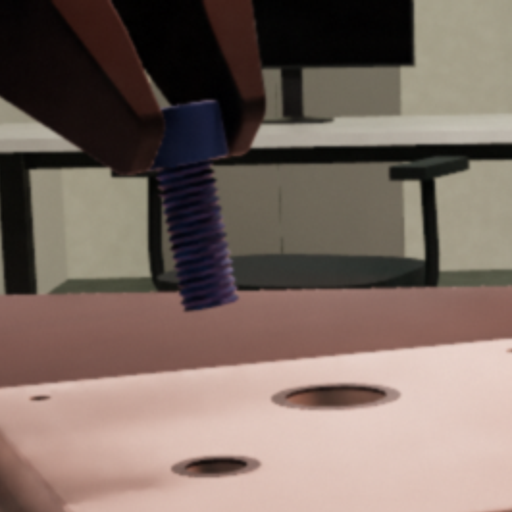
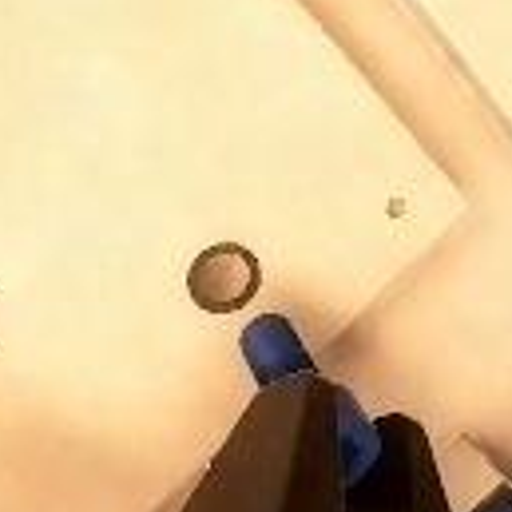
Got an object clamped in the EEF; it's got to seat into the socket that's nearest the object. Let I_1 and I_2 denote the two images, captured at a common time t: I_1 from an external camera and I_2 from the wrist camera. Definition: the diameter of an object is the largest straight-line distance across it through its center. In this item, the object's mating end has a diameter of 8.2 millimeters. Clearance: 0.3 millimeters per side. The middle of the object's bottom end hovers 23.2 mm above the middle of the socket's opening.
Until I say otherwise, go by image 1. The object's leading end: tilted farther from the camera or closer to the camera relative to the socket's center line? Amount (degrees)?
closer, 3 deg
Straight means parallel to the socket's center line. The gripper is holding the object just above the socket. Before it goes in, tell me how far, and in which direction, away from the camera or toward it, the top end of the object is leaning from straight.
3 degrees, away from the camera
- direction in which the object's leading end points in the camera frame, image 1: [0.18, 0.97, 0.15]
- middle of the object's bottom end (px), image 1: (210, 305)
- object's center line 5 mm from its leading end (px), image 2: (275, 355)
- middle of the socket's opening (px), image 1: (216, 465)
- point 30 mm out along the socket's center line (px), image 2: (278, 358)
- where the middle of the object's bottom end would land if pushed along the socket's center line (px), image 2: (225, 276)
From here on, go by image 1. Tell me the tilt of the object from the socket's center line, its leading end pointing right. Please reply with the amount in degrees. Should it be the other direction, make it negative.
9
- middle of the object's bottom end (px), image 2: (265, 335)
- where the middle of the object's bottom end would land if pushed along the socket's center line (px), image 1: (218, 466)
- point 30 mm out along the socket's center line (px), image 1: (206, 256)
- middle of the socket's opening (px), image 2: (224, 278)
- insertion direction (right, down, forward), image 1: [0.02, 0.98, 0.18]
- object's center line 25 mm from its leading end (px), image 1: (174, 128)
